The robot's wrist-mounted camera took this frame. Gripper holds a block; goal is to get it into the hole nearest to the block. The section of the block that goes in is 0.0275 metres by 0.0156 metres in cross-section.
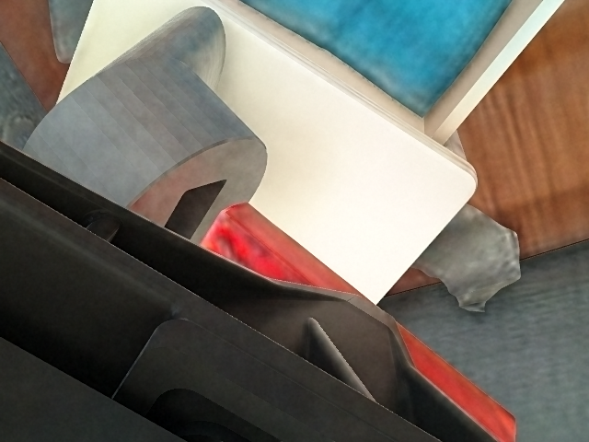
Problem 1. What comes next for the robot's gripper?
Swing the block's rear end 8° to the left and 4° toward the viewer, pivoting on its leading end. Turn it 12° anticlockwise, as seen from its rear end. Move the block 3 mm away from the viewer. Then slide it straight in.
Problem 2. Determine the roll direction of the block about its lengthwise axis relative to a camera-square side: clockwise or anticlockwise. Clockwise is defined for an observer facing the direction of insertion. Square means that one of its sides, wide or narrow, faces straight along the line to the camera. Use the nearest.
Anticlockwise
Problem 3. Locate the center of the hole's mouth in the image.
x=185, y=221
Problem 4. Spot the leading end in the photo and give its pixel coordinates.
x=207, y=244
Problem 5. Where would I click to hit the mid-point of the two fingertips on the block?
x=334, y=352
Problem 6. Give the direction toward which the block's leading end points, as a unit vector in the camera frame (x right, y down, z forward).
[-0.77, -0.61, 0.17]
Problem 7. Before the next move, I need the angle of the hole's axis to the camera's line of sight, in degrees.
69°
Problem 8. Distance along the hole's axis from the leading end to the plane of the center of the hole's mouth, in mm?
10 mm
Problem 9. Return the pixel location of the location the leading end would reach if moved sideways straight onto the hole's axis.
x=208, y=247
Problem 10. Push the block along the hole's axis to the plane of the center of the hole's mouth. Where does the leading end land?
x=183, y=218
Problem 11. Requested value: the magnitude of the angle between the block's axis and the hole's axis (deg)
9°
